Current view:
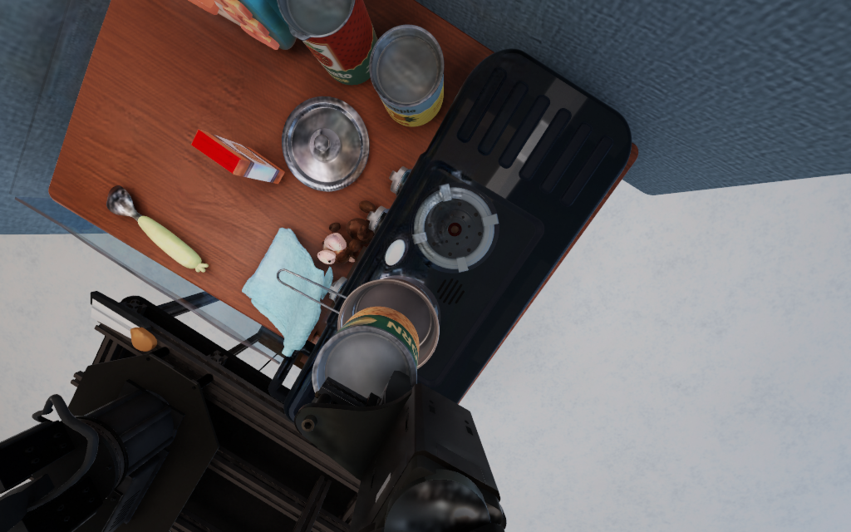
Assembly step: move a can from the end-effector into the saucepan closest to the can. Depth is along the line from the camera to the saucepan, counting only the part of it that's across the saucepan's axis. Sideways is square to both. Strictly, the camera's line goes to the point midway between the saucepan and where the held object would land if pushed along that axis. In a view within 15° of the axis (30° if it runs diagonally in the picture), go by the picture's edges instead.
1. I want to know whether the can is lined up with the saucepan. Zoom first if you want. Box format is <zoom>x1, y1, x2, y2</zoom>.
<zoom>300, 210, 490, 400</zoom>
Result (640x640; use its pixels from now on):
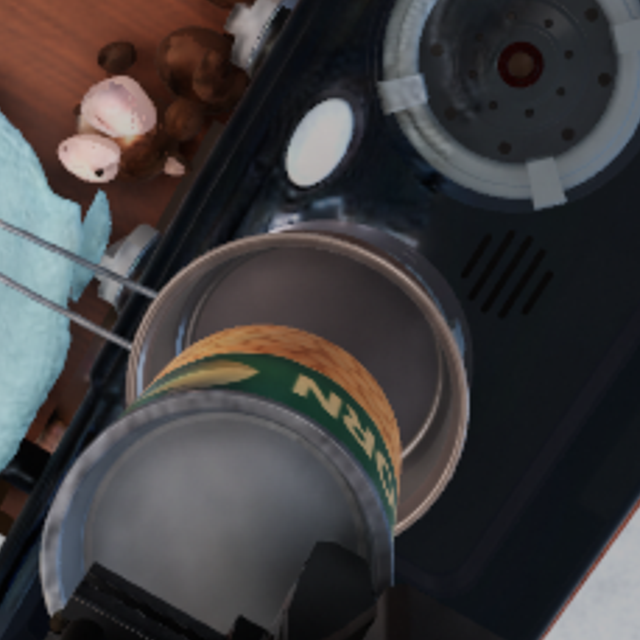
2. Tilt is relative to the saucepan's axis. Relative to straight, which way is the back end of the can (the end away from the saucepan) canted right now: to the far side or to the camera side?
Camera side
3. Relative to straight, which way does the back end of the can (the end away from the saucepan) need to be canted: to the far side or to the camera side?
Far side
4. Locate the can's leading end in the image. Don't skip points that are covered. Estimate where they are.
(267, 454)
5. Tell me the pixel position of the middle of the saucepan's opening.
(295, 403)
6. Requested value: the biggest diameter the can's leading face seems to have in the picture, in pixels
267
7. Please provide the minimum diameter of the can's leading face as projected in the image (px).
255
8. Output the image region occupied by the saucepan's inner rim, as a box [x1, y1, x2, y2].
[137, 246, 456, 552]
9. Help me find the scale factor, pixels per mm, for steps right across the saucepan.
3.6
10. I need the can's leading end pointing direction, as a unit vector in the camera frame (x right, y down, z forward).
[0.01, -0.10, 0.99]
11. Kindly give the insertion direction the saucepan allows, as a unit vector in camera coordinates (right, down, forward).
[0.07, -0.17, 0.98]
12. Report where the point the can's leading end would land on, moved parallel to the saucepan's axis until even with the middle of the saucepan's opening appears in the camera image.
(293, 404)
